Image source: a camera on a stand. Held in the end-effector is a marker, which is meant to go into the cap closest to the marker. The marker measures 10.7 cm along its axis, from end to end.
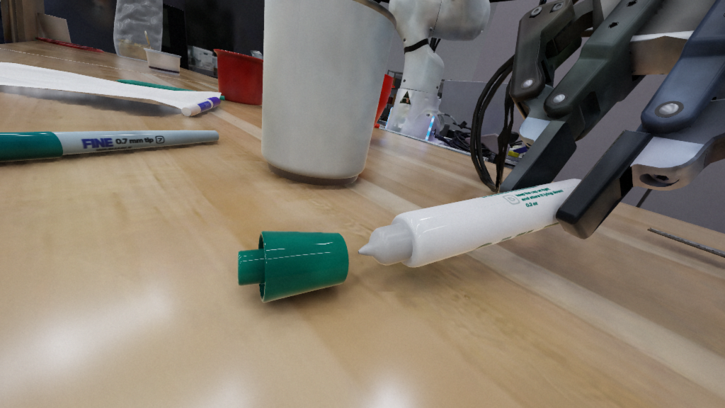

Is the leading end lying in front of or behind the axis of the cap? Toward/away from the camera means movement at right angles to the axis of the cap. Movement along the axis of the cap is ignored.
In front

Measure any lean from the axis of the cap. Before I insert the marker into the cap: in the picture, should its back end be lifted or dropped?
Dropped

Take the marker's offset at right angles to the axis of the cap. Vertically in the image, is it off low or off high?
High

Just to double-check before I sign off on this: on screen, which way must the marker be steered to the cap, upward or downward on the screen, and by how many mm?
Downward, 1.0 mm

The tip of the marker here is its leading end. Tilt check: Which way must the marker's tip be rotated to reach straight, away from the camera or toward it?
The tip must be rotated 7° toward the camera.

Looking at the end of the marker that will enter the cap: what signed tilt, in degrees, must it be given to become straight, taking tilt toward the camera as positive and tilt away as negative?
7°

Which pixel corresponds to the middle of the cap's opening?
[338, 257]

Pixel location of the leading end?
[358, 252]

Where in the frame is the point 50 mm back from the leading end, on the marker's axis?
[483, 221]

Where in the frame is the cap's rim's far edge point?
[331, 258]

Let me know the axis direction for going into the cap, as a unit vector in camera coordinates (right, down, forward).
[-0.89, 0.00, -0.46]

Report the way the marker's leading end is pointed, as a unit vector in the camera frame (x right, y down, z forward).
[-0.91, 0.16, -0.38]

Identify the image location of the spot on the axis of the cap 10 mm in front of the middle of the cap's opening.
[367, 254]

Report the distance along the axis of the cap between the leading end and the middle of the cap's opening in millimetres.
4.5 mm

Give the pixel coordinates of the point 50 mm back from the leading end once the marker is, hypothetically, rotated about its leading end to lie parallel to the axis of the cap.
[474, 240]
